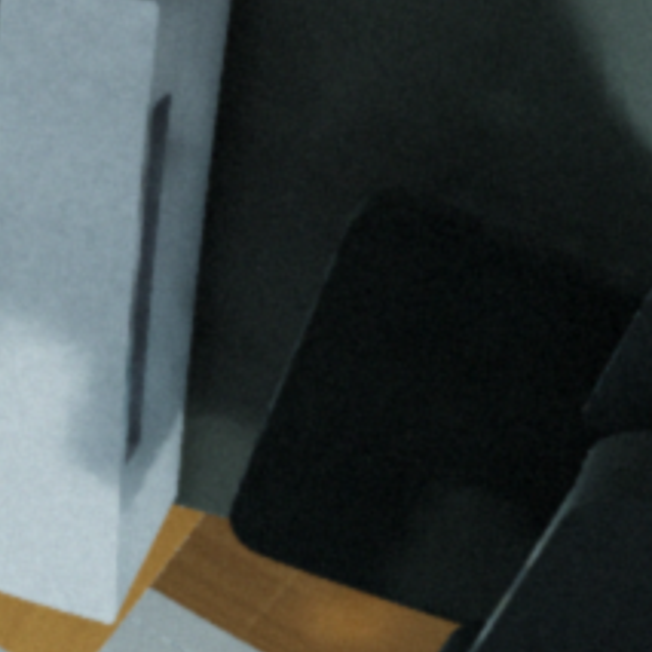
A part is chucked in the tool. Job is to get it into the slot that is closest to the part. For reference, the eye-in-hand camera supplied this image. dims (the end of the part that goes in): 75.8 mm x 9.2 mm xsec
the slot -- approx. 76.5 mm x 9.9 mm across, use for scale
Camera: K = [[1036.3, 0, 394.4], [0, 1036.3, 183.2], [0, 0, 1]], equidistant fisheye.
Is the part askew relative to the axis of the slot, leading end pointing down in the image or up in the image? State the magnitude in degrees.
up, 10°

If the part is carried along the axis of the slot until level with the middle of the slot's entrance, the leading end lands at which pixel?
[113, 331]

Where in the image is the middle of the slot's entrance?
[144, 291]

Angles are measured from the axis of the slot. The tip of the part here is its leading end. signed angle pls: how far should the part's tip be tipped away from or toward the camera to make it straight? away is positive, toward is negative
+8°

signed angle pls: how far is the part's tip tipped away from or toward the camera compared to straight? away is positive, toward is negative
-8°

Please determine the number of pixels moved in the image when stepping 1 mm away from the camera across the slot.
1.3

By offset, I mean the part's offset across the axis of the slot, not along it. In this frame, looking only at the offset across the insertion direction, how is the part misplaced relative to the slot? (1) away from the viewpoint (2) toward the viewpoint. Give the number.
2

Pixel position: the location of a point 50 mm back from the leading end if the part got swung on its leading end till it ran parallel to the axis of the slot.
[572, 428]

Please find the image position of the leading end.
[285, 370]
